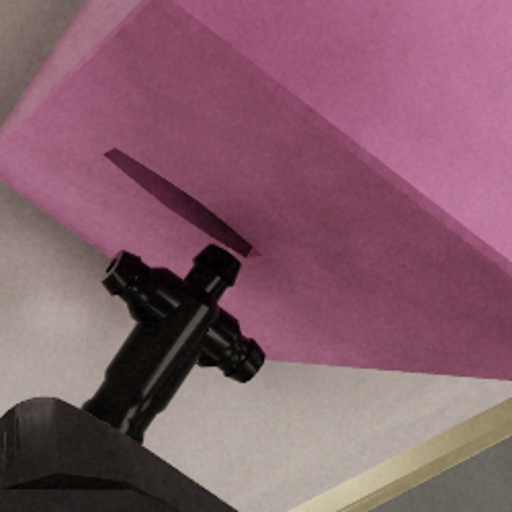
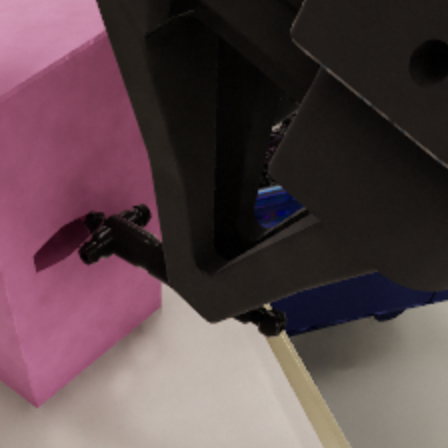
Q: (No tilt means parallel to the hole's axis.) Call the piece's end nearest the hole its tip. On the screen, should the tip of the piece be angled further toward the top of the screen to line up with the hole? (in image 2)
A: No
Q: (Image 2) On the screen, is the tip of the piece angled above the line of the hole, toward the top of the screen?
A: Yes
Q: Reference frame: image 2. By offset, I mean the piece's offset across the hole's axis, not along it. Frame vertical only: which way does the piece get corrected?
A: Toward the bottom
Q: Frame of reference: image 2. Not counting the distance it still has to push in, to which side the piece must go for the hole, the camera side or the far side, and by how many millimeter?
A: To the camera side, 1.7 mm.
